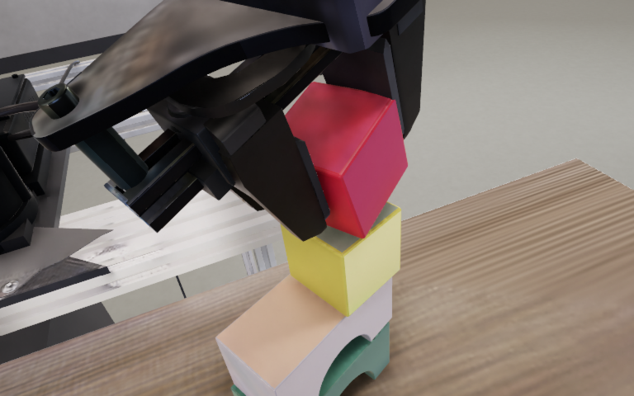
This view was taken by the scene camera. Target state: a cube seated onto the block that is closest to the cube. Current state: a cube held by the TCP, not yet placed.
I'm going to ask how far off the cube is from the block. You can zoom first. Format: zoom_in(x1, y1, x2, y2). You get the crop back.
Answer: zoom_in(220, 30, 490, 300)
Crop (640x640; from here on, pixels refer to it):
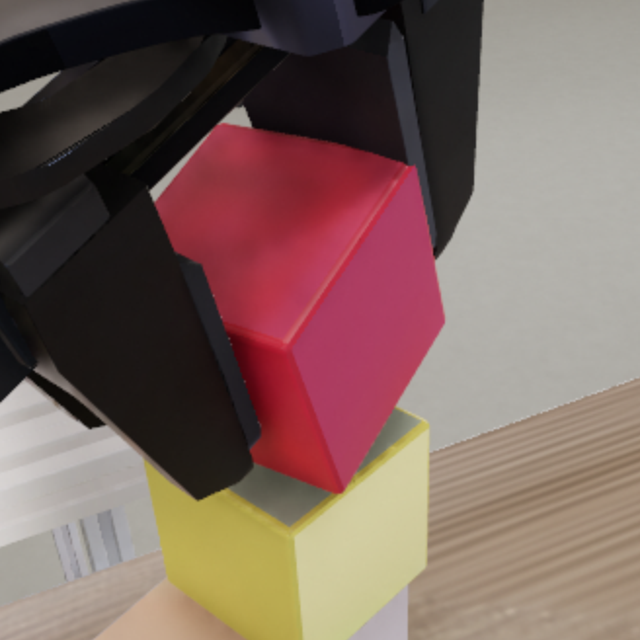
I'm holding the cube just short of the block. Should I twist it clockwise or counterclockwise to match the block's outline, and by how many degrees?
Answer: Clockwise, 10 degrees.
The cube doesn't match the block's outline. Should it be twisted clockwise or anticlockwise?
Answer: clockwise
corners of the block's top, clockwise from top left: (135, 439), (278, 344), (434, 419), (288, 537)
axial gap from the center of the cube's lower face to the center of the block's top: 6.8 mm
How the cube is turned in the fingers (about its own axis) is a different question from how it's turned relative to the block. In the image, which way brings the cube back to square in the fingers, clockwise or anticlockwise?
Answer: clockwise
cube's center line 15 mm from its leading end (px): (279, 306)
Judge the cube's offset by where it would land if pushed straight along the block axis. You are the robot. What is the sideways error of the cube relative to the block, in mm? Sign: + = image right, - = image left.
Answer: +3.8 mm
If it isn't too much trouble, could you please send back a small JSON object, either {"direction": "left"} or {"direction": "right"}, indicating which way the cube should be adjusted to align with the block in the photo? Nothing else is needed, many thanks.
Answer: {"direction": "left"}
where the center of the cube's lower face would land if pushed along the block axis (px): (308, 416)
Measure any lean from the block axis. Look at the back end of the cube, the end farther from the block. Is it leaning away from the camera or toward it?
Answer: Toward it
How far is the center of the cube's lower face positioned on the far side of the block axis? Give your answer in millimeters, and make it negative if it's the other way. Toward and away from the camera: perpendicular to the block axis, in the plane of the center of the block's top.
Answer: 2.6
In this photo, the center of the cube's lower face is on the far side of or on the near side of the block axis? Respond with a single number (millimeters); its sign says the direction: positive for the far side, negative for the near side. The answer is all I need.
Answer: 2.6
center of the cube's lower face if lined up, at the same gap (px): (279, 390)
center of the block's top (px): (282, 429)
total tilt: 18°
